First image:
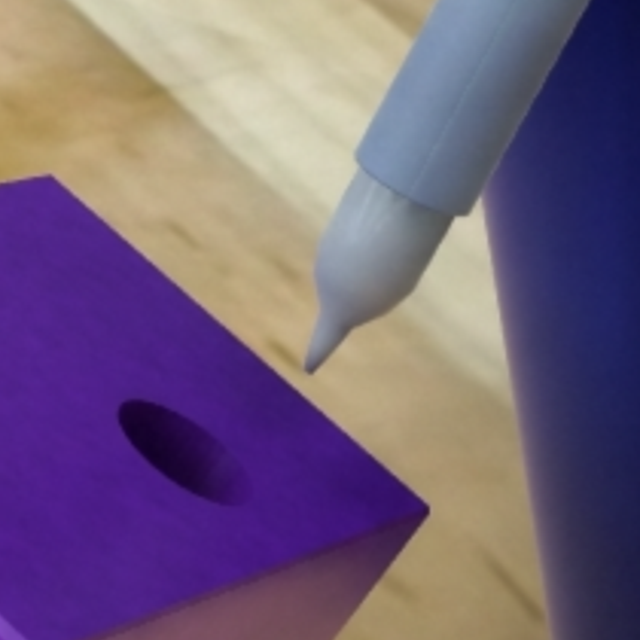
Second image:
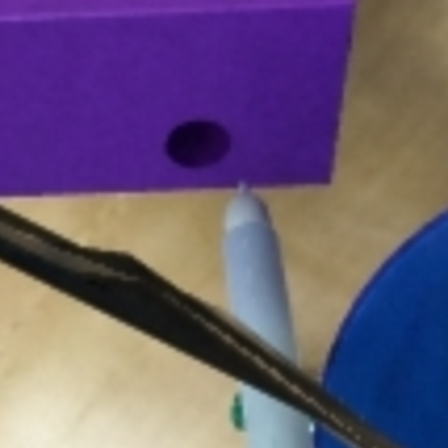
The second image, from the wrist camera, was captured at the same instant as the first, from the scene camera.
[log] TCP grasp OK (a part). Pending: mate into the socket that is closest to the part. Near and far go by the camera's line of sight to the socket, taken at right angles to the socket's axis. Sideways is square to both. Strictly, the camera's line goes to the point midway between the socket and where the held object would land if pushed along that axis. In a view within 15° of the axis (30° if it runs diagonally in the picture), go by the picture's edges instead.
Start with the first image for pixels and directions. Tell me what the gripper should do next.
Swing the part's back end 7° right and 2° to the near side, pivoting on its leading end. Shift the part 3.2 mm left and 5.6 mm to the near side. Then push it straight in.
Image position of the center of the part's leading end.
[308, 371]
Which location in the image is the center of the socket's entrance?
[185, 452]
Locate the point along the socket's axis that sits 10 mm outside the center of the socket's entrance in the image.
[274, 330]
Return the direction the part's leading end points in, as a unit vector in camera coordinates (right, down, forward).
[-0.42, 0.83, 0.36]
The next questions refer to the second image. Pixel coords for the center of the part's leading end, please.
[242, 183]
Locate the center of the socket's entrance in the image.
[197, 144]
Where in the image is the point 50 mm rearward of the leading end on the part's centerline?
[277, 428]
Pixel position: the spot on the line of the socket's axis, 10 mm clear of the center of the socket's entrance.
[202, 191]
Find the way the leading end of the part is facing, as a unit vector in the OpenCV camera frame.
[0.02, -0.71, 0.71]
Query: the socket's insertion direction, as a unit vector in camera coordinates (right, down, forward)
[0.01, -0.79, 0.61]
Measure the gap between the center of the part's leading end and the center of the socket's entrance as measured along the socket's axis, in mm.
7.0 mm
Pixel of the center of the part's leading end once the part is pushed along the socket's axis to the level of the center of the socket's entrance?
[238, 150]
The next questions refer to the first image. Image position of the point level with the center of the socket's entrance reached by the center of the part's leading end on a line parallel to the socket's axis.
[246, 455]
